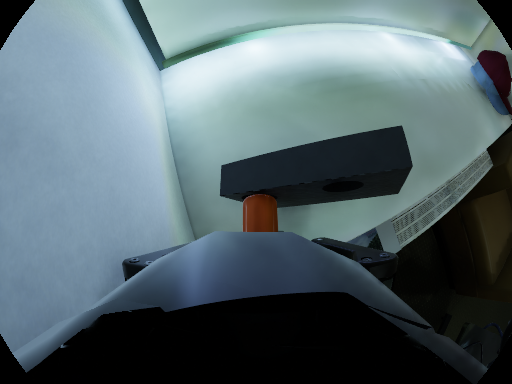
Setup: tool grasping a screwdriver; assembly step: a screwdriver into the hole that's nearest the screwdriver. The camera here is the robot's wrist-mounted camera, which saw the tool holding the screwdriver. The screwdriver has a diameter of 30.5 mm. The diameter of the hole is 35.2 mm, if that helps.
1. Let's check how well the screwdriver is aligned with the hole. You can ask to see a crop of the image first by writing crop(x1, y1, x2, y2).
crop(220, 170, 320, 270)
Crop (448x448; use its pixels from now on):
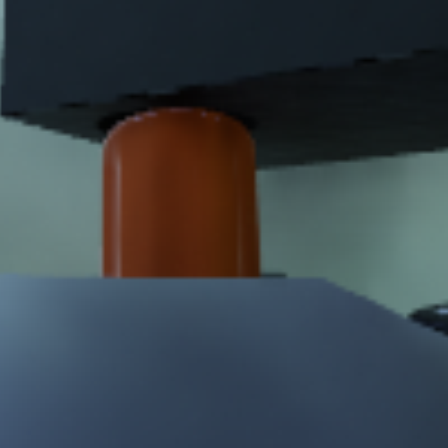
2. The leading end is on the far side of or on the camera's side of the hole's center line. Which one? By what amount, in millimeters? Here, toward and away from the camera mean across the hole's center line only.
Can't tell exactly from this view: somewhere between 28.0 mm to the camera's side and 8.0 mm to the camera's side. A closer look or another angle would help.
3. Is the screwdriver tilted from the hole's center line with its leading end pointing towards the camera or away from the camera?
Away
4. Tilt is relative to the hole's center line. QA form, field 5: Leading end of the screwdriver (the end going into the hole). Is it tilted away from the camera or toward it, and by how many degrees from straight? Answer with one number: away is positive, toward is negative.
11°
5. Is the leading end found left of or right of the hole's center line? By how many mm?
Right, 0.2 mm
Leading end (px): (178, 130)
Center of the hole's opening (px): (177, 126)
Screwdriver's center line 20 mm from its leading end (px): (180, 226)
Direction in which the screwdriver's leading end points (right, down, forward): [-0.01, -0.91, 0.42]
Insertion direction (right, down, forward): [0.00, -0.97, 0.23]
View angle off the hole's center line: 78°
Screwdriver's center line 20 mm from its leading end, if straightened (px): (178, 229)
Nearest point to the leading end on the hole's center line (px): (177, 141)
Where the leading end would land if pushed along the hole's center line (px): (178, 114)
